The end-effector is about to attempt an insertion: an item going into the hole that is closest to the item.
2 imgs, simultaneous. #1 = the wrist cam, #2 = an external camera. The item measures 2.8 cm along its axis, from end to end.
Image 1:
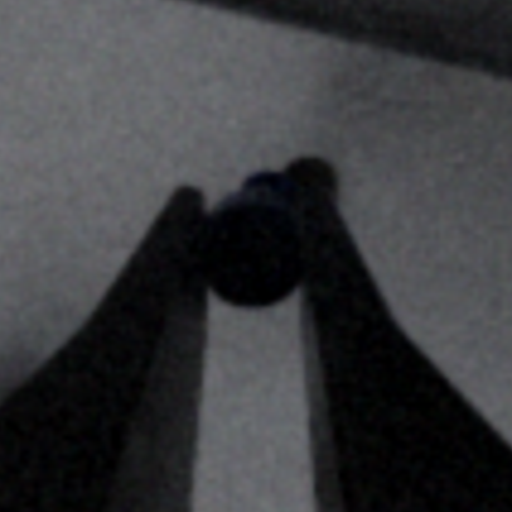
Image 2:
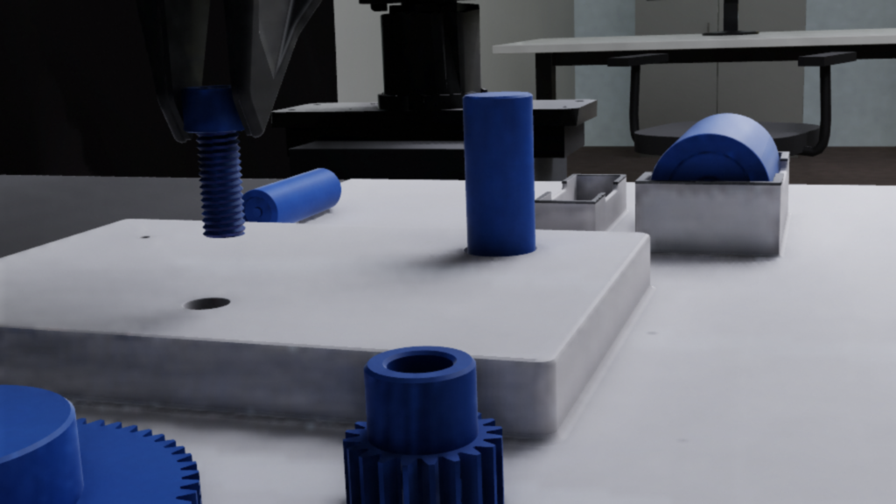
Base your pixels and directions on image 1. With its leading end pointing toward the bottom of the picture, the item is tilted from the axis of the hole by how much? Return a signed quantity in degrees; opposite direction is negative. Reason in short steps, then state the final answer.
Leading end at [267, 198]
20 mm back along its center line: [256, 237]
If it were straight, that would be at [257, 235]
The difference has a component of 1.9 px toward the bottom of the picture
At about 8.08 px/mm, that's 1.9 / 8.08 = 0.2 mm
Its tail end leans asin(0.2 / 20) = 1° that way, so its leading end points toward the top of the picture
Final answer: -1

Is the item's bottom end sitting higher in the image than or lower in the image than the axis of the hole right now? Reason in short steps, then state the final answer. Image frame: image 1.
Leading end at [267, 198], hole at [308, 187]
Gap along the axis ≈ 14.0 mm
Pushed straight in, it lands at [273, 177]
Its miss has a component of 9.2 px toward the top of the picture
Scale that way ≈ 6.6 px/mm
Offset = 9.2 / 6.6 = 1.4 mm
Final answer: Higher

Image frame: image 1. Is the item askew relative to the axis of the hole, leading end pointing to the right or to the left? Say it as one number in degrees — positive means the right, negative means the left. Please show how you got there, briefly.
Leading end at [267, 198]
20 mm back along its center line: [256, 237]
If it were straight, that would be at [257, 235]
The difference has a component of 1.1 px to the left
At about 8.41 px/mm, that's 1.1 / 8.41 = 0.1 mm
Its tail end leans asin(0.1 / 20) = 0° that way
Final answer: 0
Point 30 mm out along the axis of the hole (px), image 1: [302, 239]
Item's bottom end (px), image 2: [224, 234]
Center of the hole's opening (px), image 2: [206, 303]
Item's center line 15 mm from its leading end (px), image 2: [219, 157]
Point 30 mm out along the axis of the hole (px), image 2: [193, 151]
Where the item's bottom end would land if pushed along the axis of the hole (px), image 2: [230, 304]

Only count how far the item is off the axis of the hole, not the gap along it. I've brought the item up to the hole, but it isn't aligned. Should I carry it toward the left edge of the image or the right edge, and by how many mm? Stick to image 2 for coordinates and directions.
The left edge, 4.5 mm
